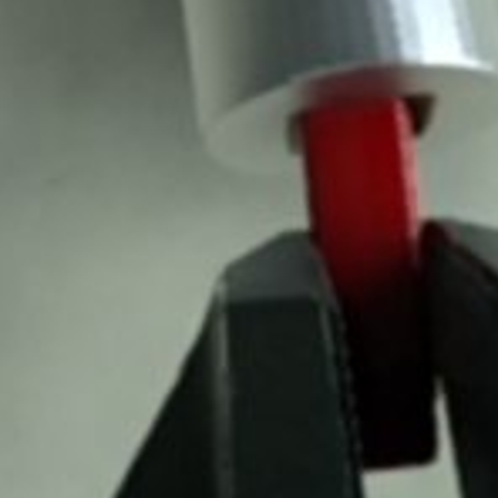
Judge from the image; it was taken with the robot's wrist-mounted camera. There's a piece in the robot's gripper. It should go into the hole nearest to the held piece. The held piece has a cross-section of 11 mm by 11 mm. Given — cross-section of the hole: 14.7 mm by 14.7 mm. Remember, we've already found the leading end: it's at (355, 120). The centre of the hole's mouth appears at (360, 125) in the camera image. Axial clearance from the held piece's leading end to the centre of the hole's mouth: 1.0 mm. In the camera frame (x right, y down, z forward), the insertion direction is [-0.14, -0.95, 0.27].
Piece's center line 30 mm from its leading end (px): (384, 417)
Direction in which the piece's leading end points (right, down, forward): [-0.07, -0.96, 0.27]
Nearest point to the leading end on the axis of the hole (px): (362, 135)
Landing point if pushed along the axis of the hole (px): (353, 111)
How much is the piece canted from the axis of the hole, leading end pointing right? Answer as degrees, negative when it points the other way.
4
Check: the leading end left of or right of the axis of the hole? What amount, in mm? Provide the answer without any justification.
0 mm
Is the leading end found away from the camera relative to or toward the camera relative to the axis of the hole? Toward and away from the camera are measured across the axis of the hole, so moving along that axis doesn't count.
Toward
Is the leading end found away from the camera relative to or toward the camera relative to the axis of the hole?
Toward
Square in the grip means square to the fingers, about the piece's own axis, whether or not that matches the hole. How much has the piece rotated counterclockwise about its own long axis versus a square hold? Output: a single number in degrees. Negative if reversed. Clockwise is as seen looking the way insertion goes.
10
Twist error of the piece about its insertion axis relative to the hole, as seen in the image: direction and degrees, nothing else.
counterclockwise 8°
